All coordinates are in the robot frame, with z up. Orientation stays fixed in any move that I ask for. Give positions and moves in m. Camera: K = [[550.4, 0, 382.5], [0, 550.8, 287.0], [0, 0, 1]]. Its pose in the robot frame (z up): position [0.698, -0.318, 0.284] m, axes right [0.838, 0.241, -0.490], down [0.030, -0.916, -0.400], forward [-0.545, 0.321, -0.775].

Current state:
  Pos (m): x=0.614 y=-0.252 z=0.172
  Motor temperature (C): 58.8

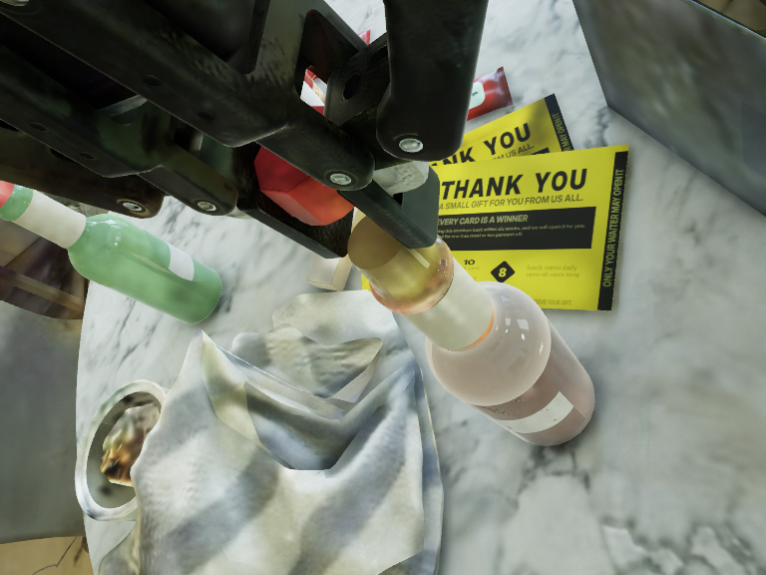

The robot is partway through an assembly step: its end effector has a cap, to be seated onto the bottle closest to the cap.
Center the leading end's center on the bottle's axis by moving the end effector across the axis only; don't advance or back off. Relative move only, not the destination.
x=0.002 y=-0.004 z=0.000
